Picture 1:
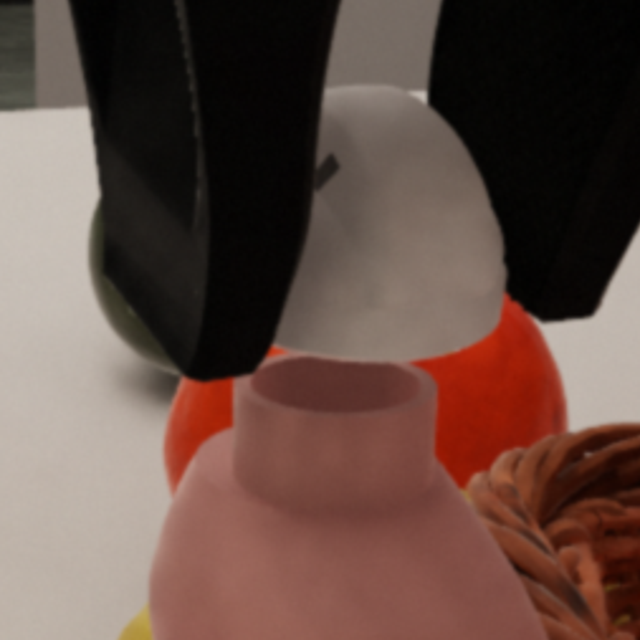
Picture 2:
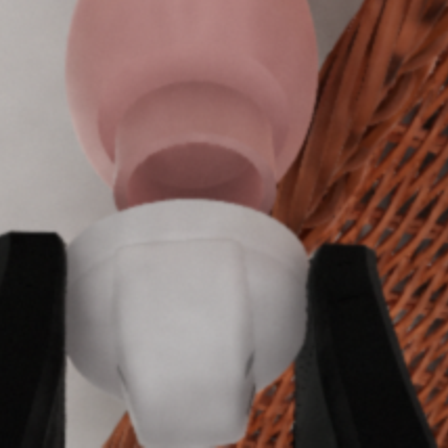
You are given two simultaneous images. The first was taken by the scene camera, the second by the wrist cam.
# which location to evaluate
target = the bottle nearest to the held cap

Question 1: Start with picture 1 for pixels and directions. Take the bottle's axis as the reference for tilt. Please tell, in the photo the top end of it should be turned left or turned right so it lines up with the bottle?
left
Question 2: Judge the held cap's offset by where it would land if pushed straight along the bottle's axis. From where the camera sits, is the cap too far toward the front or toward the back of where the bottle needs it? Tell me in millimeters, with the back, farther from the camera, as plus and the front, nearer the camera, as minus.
-3.6 mm
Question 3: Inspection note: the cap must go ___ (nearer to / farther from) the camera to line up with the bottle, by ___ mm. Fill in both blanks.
Farther from, 3.6 mm
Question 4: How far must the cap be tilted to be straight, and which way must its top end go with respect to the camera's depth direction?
4.5 degrees, top end away from the camera
